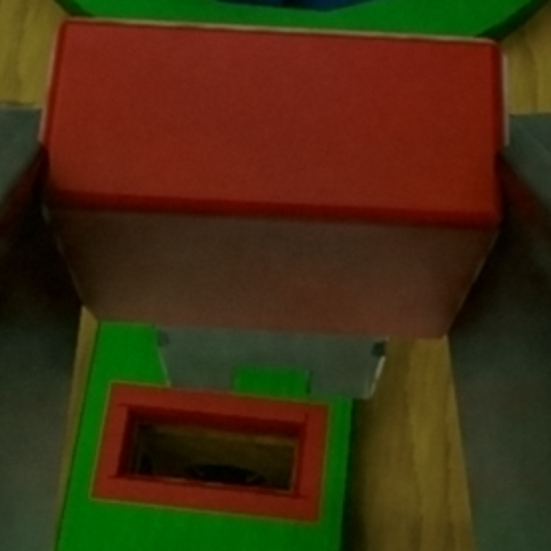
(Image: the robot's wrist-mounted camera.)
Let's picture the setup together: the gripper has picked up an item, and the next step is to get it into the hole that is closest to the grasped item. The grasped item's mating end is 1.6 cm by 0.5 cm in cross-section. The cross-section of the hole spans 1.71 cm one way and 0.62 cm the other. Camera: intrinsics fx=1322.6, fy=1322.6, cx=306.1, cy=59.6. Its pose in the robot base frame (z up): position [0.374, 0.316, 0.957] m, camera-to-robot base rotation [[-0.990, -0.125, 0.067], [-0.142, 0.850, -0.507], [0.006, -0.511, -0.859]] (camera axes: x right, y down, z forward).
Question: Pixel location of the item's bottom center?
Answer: x=271, y=374
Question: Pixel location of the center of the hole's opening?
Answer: x=212, y=450
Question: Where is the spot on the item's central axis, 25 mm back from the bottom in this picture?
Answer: x=273, y=284
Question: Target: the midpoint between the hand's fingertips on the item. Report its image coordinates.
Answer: x=275, y=82
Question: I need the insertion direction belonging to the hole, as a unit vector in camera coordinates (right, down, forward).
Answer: [-0.01, 0.51, 0.86]
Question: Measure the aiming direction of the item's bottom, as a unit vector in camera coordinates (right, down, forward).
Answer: [-0.03, 0.44, 0.90]
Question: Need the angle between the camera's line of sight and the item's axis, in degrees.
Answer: 13
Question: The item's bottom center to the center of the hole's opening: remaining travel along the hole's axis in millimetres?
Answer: Unclear from nearly end-on: about 22 to 37 mm. A side view would settle it.
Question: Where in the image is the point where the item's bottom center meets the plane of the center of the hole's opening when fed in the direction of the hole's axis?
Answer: x=276, y=463
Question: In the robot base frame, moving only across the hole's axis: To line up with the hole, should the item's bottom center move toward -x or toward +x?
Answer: +x
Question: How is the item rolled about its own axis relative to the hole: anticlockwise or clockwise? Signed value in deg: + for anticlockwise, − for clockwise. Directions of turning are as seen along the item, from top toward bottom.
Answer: 3
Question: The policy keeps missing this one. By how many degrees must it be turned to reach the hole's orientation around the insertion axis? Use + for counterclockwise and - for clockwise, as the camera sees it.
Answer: -3°
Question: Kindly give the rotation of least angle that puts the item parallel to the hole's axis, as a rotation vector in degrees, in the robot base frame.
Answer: [4, 2, 0]
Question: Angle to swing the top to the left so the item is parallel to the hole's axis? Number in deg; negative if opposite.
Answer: 1
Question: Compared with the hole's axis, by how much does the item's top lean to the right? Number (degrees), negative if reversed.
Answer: 1
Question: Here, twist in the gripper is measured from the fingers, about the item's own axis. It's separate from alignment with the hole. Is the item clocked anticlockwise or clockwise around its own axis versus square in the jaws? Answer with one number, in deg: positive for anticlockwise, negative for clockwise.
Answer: -2
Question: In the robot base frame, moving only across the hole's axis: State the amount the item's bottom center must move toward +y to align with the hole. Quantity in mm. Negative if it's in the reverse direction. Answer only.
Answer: -0.4
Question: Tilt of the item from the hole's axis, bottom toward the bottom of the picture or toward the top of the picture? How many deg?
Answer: 4 degrees up
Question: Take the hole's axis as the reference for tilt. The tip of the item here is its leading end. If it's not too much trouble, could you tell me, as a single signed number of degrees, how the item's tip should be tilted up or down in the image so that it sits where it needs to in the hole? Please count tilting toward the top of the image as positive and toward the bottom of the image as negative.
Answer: -4°
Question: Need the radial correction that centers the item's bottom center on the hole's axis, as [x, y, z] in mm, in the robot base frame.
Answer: [6.7, -0.4, 0.0]
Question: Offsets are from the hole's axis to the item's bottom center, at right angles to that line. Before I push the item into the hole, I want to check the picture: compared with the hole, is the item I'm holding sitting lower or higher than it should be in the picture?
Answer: lower
